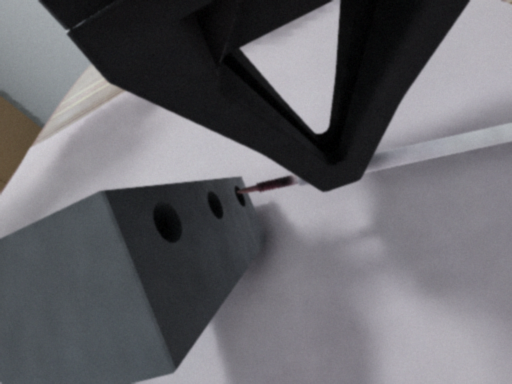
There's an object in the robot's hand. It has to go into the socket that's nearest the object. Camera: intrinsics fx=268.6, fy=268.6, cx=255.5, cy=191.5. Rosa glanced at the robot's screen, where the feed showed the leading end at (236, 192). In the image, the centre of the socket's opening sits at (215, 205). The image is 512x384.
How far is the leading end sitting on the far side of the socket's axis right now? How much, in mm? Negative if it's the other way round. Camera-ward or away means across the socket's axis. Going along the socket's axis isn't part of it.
6.1
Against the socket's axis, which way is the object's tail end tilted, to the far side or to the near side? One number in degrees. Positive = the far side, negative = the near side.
8
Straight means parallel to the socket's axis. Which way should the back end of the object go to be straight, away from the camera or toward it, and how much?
Toward the camera, 8 degrees.
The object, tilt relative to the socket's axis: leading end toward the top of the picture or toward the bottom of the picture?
Up
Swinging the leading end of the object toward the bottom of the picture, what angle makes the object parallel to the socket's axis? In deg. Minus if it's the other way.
10
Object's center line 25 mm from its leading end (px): (303, 177)
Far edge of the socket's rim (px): (220, 202)
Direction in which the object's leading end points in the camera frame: [-0.97, 0.21, 0.09]
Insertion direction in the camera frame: [-0.90, 0.36, 0.24]
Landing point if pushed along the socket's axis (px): (220, 199)
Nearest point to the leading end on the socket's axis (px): (233, 197)
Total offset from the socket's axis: 6.3 mm
